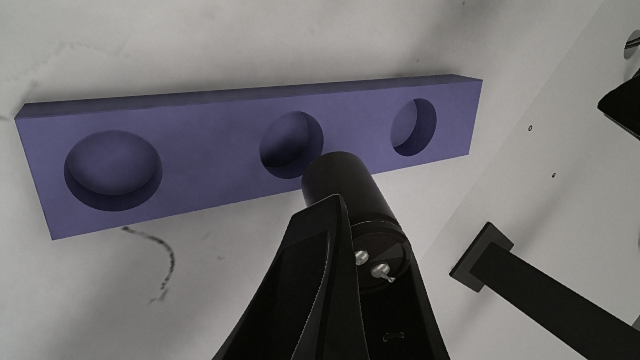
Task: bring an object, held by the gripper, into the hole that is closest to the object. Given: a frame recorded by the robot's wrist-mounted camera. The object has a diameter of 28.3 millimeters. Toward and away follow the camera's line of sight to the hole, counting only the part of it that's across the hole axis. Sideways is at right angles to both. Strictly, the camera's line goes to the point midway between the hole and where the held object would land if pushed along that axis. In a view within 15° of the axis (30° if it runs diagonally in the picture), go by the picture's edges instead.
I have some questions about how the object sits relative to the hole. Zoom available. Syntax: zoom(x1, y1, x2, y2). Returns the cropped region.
zoom(190, 0, 540, 350)
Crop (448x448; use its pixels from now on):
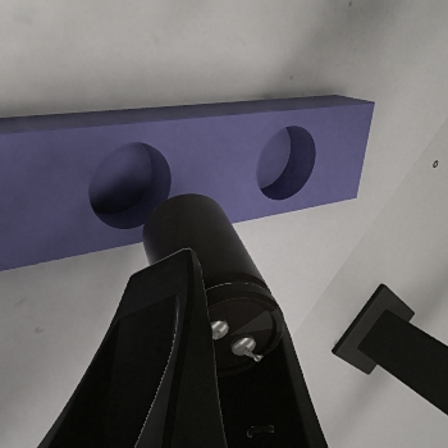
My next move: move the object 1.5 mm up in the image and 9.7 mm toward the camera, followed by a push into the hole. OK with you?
No. Swing the object's rear end 18° up in the image and 7° away from the camera, pivoting on its leading end. Then make that move, and push it straight in.
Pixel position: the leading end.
[184, 229]
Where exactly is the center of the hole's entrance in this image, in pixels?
[131, 187]
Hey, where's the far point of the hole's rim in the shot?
[161, 208]
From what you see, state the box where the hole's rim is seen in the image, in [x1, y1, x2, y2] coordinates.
[88, 142, 171, 228]
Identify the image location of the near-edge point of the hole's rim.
[97, 162]
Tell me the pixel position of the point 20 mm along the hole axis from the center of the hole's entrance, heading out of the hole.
[157, 205]
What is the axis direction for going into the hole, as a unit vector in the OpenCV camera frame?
[-0.48, -0.37, 0.80]
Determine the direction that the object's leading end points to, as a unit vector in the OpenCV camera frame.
[-0.20, -0.54, 0.82]
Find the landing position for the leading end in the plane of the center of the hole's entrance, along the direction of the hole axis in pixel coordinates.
[147, 203]
